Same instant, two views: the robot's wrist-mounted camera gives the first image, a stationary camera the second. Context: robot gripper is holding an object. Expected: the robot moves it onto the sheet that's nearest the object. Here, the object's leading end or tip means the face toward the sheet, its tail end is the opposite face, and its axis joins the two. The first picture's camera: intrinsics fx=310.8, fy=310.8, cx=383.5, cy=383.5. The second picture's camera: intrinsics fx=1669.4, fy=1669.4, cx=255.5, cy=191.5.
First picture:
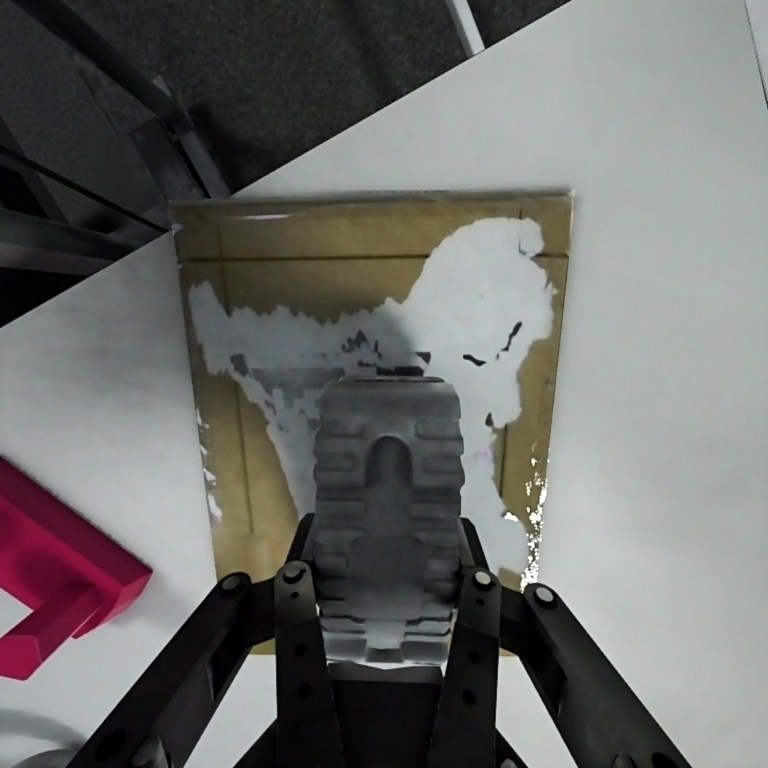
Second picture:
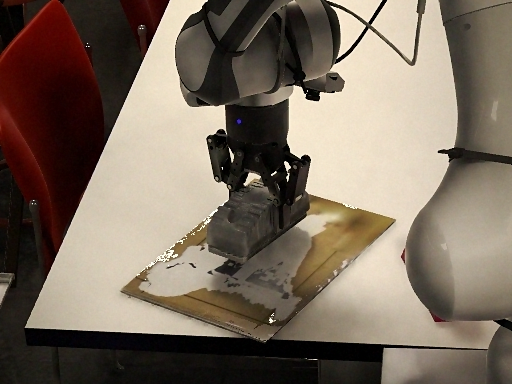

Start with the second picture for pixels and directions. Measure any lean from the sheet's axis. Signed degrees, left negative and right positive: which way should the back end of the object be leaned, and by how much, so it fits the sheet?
-2°
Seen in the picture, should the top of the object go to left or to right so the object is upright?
left
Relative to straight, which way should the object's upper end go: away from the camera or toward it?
Its upper end should go toward the camera.
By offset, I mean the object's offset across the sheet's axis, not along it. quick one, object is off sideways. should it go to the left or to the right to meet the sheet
to the right
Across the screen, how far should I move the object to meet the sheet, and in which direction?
1.4 mm to the right
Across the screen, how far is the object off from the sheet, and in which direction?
1.4 mm to the left
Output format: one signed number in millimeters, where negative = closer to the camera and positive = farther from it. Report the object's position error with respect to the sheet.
16.4
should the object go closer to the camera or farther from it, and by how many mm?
closer to the camera, 16.4 mm
